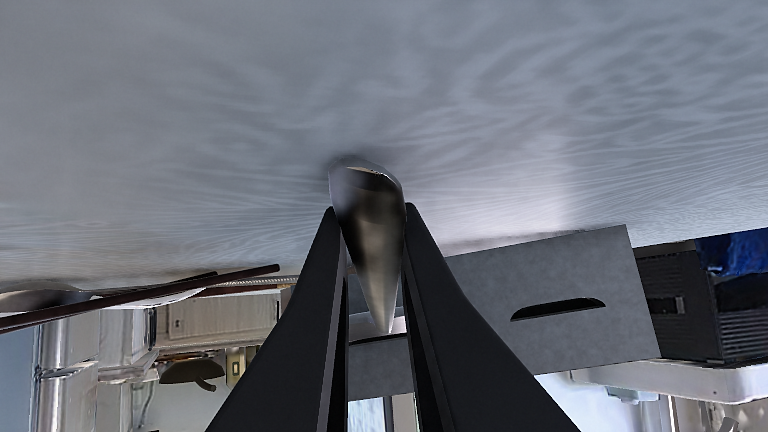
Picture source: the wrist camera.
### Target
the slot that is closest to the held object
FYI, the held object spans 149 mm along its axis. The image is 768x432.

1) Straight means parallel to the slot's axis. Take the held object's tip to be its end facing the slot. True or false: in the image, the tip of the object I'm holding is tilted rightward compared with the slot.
False
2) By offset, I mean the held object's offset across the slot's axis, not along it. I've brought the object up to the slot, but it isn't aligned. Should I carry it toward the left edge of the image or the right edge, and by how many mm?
The left edge, 1 mm
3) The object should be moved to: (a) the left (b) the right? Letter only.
a
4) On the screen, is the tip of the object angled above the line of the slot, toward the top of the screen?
No
